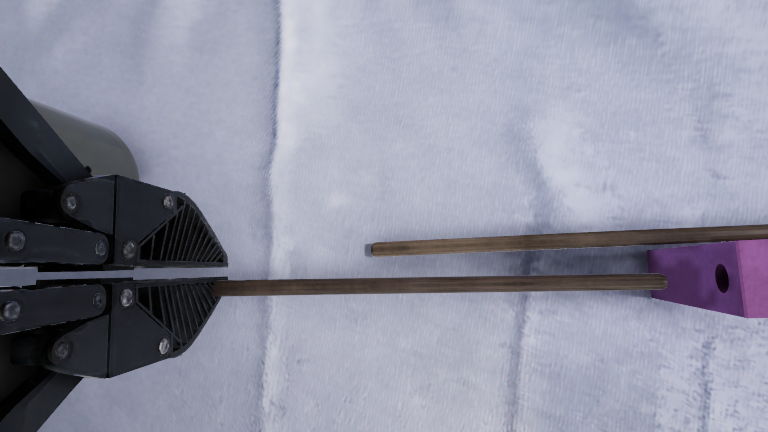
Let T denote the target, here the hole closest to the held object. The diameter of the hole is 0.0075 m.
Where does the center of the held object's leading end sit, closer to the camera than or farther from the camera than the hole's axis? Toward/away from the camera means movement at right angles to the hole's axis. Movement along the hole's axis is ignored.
Farther

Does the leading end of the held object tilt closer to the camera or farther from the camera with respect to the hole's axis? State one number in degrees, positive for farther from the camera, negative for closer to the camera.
-6

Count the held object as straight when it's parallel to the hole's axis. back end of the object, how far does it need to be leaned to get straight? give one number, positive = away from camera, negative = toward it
-6°
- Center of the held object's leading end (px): (666, 281)
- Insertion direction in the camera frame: [0.97, -0.07, -0.23]
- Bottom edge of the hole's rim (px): (723, 293)

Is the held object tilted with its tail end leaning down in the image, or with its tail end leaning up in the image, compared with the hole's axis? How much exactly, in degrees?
Up, 1 degree
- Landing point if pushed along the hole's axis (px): (711, 279)
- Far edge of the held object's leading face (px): (664, 281)
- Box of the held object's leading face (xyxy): [664, 273, 668, 289]
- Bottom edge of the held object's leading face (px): (667, 289)
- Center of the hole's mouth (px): (721, 278)
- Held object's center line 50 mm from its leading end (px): (483, 284)
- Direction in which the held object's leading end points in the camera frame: [0.94, -0.06, -0.34]
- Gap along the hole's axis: 11.1 mm
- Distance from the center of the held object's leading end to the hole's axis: 6.5 mm
